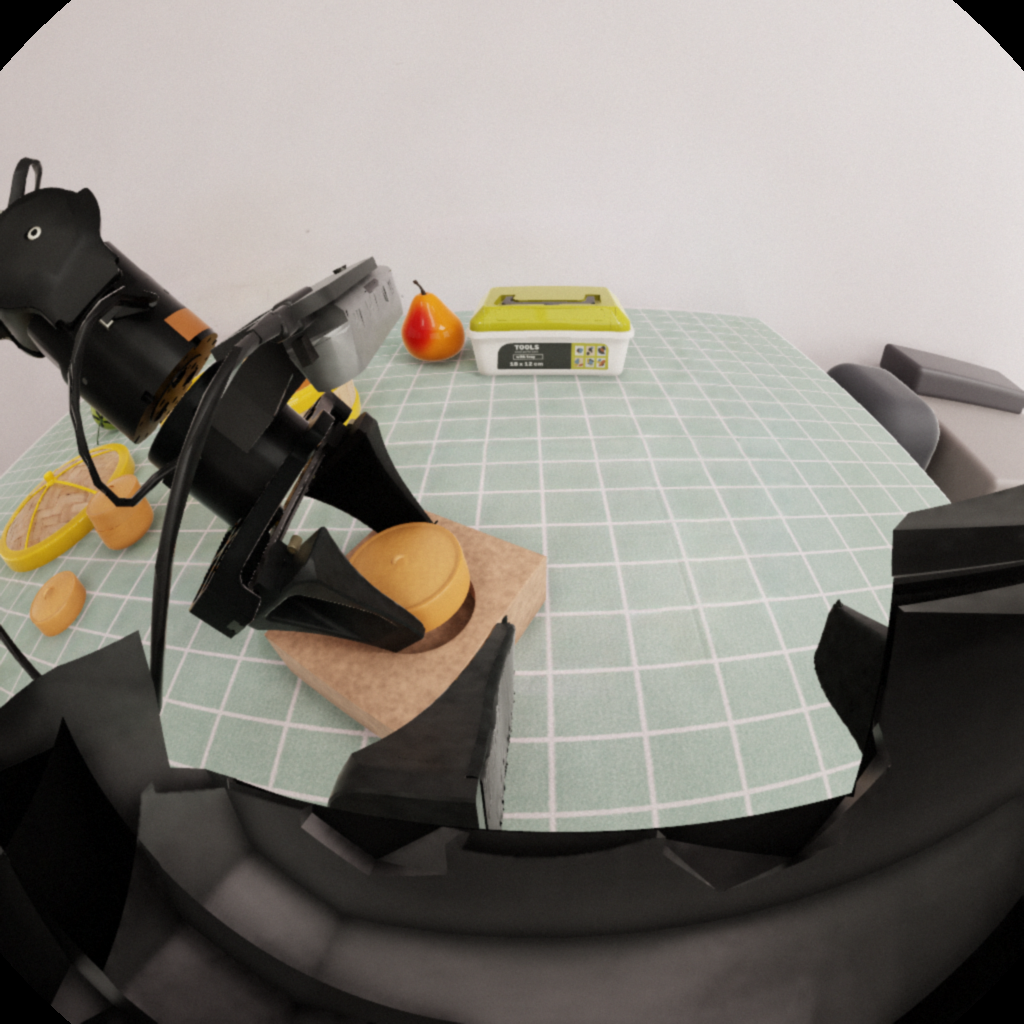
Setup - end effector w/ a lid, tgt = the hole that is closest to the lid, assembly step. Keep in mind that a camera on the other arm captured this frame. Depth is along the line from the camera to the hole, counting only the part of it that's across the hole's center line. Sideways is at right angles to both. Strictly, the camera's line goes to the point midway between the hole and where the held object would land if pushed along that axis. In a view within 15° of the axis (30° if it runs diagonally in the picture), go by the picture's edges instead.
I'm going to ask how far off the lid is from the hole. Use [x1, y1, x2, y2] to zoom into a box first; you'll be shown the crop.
[320, 530, 530, 740]
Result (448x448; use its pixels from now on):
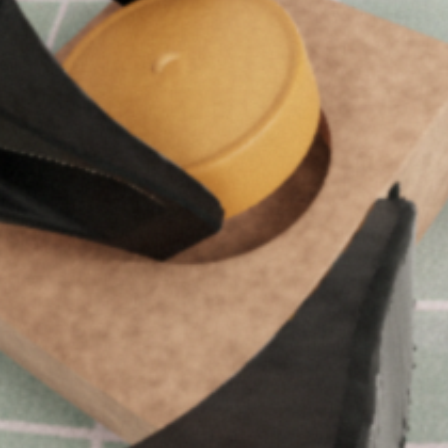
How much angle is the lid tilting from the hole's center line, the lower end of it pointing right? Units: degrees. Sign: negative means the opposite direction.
+6
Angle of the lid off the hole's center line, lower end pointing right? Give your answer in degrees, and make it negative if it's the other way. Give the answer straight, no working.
+6
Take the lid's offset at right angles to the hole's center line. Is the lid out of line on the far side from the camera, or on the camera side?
On the far side from the camera, 4.2 mm.
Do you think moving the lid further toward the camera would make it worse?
No
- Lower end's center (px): (194, 124)
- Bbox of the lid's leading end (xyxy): [76, 32, 319, 231]
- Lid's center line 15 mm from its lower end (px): (174, 82)
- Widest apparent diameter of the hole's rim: 259 px
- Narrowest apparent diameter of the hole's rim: 199 px
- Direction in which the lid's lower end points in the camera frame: [0.16, 0.75, 0.65]
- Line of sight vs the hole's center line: 40°
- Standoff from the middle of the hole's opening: 6.3 mm
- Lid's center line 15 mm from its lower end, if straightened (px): (182, 81)
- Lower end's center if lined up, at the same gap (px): (196, 137)
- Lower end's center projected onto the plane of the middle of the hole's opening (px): (200, 140)
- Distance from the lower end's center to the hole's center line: 4.2 mm
